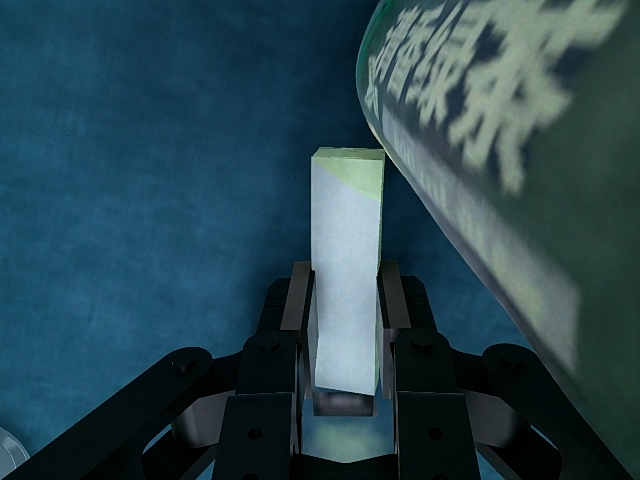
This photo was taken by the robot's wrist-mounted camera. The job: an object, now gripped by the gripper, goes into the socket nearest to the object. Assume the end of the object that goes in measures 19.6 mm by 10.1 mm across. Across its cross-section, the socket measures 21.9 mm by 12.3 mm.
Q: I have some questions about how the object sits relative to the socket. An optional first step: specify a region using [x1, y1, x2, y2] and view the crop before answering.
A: [190, 170, 500, 480]
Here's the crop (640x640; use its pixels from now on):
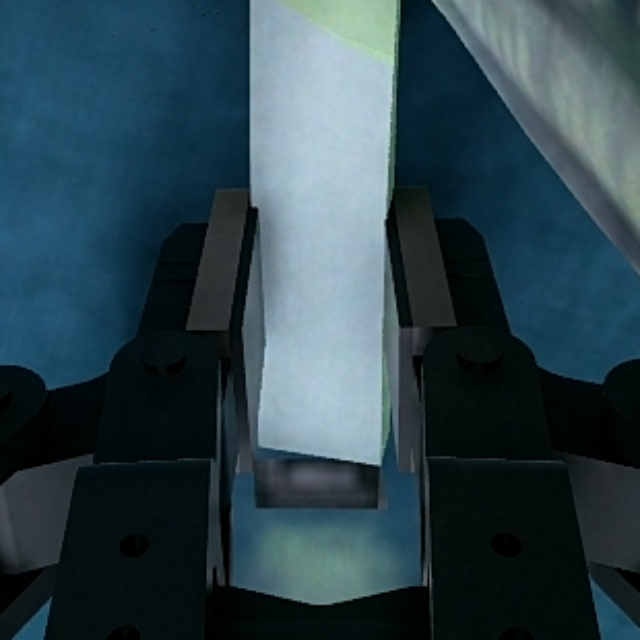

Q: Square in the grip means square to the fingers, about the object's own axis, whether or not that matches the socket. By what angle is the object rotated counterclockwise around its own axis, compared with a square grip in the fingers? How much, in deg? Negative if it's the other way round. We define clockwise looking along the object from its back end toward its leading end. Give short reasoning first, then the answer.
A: Across its leading end, its midline runs from x=265, y=429 to x=386, y=449
Square in the fingers, that would run from x=263, y=438 to x=386, y=440
So it's rolled about 13° clockwise
=> -13

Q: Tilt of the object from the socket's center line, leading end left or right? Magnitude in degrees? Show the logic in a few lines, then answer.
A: Leading end at x=324, y=439
50 mm back along its center line: x=327, y=142
If it were straight, that would be at x=328, y=143
The difference has a component of 1.4 px left
At about 7.17 px/mm, that's 1.4 / 7.17 = 0.2 mm
Its back end leans asin(0.2 / 50) = 0° that way
=> 0°

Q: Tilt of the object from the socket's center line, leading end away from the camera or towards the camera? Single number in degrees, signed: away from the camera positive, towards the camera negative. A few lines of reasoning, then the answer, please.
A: If it were straight, the object would be seen about 53° from end-on
It's seen about 53° from end-on
Its back end leans 53 - 53 = 0°
=> 0

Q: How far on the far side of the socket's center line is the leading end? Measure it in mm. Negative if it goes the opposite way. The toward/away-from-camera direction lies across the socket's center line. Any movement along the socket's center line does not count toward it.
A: -5.1

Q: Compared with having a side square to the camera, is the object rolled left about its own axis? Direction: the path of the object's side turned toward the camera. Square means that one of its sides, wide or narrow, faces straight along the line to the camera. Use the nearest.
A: Yes

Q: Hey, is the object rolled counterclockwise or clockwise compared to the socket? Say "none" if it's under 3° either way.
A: Clockwise
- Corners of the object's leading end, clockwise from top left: x=273, y=412, x=391, y=430, x=380, y=468, x=257, y=448
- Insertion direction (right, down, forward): [0.01, 0.93, 0.37]
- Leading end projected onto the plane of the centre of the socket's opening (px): x=324, y=504
